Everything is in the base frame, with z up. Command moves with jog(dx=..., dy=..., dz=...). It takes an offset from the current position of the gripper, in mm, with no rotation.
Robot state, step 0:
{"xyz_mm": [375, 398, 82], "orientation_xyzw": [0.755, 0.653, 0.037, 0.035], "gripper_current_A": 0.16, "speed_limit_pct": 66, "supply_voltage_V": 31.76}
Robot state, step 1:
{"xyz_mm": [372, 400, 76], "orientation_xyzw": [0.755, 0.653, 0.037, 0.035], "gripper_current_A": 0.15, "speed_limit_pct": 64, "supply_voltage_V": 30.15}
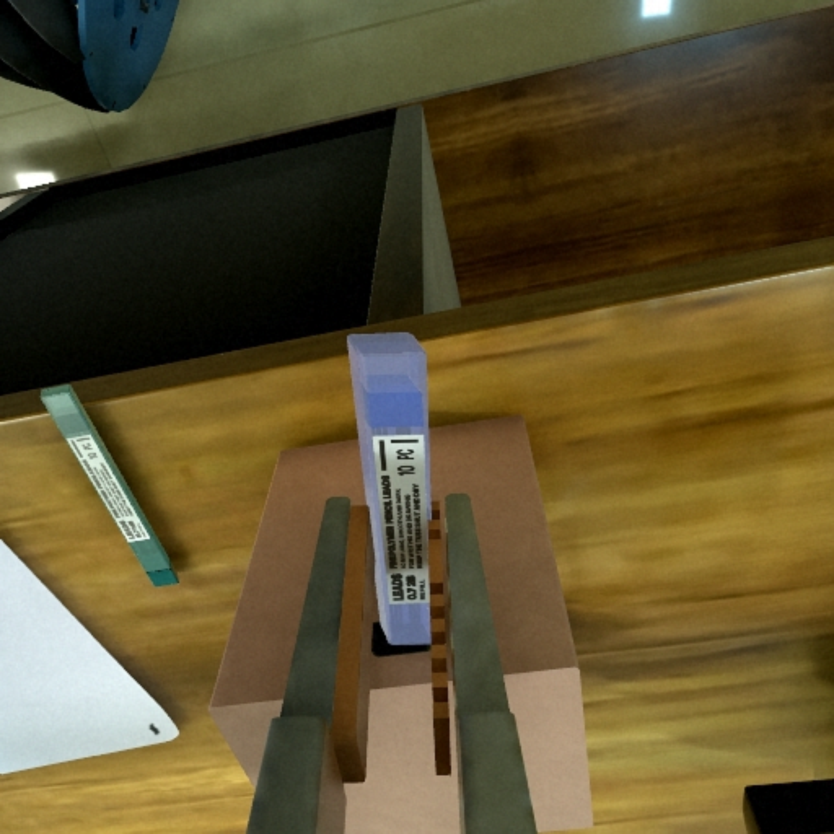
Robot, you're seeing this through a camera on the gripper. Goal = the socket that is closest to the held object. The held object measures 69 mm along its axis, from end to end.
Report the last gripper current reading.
0.15 A
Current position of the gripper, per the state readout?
[372, 400, 76]
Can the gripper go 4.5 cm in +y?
jog(dx=0, dy=45, dz=0)
